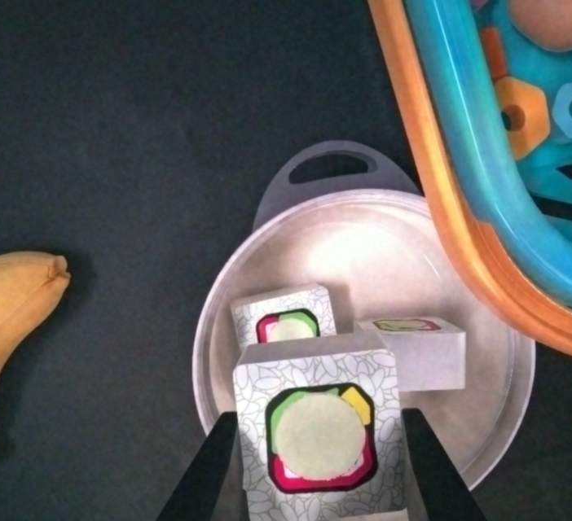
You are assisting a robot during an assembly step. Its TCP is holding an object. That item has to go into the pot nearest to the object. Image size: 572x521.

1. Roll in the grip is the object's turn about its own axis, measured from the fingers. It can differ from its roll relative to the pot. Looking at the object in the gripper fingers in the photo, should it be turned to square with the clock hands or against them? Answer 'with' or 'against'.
with

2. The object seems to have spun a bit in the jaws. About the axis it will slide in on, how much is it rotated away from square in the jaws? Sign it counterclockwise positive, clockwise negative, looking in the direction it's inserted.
4°

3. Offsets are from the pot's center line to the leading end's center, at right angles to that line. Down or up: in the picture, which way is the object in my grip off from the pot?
down

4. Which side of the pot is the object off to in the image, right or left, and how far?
Left, 22 mm

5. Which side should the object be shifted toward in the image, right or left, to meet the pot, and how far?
Right, 22 mm

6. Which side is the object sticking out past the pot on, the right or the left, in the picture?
left

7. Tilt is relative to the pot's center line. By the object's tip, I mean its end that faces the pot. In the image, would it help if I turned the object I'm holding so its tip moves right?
No

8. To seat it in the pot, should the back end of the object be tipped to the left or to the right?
right
